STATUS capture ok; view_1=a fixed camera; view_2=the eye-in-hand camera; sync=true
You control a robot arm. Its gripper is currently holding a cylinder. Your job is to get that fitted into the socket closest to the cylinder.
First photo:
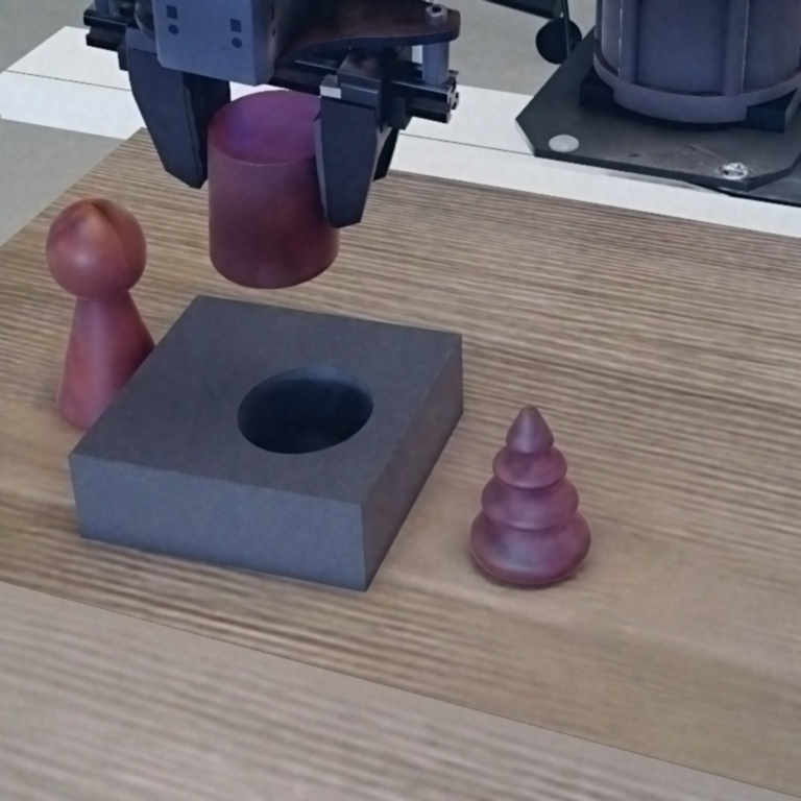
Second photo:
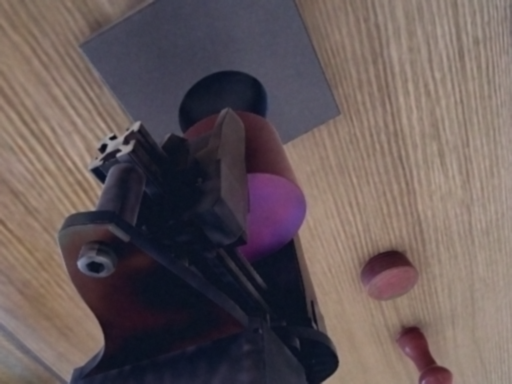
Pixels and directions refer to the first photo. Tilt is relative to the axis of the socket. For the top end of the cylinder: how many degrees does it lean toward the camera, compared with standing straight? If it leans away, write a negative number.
+3°

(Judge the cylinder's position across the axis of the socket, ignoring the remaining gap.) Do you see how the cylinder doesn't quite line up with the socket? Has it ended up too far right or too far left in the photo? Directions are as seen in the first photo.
It's ended up too far left.

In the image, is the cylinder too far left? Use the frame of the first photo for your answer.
Yes

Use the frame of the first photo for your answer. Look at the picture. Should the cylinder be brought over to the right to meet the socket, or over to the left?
right

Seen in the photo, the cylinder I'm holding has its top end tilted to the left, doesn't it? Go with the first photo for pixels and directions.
No

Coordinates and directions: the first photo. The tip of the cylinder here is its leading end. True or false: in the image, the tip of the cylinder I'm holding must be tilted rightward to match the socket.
True
